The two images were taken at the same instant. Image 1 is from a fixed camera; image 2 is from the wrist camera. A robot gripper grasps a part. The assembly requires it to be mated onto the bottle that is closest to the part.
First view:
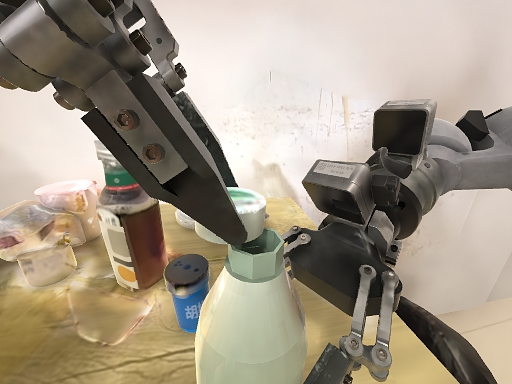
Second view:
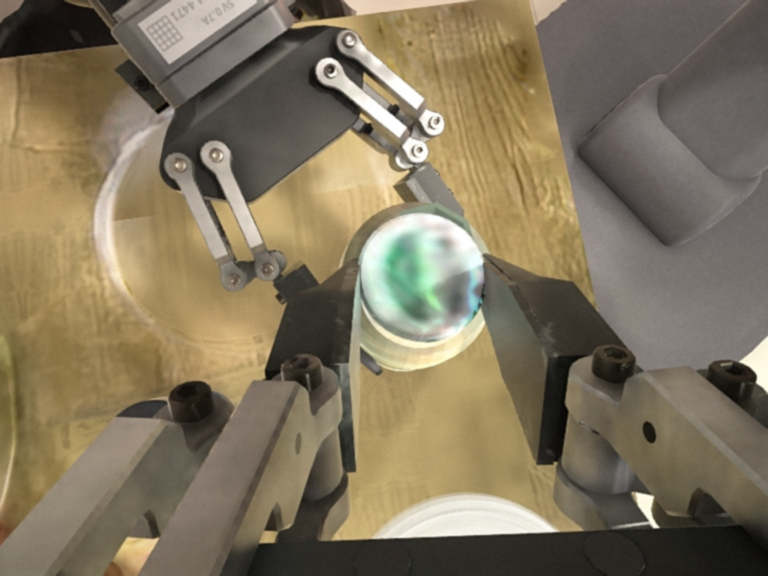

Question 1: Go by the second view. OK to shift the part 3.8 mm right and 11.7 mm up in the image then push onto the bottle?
Not yet. Swing the part's top 3 deg down in the image, pivoting on its leading end. Then make that move, and push it straight on.
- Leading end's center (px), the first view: (230, 227)
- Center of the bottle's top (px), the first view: (255, 239)
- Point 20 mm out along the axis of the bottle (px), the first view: (256, 197)
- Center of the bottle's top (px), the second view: (430, 247)
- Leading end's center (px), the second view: (418, 288)
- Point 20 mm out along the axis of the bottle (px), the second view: (440, 227)
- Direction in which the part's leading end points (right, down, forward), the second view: [0.00, 0.21, 0.98]
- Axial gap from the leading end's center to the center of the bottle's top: 4.0 mm
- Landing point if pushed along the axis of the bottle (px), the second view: (417, 290)
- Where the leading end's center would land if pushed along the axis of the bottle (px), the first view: (230, 234)
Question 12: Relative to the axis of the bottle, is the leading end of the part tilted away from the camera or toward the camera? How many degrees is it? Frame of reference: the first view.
1 deg toward
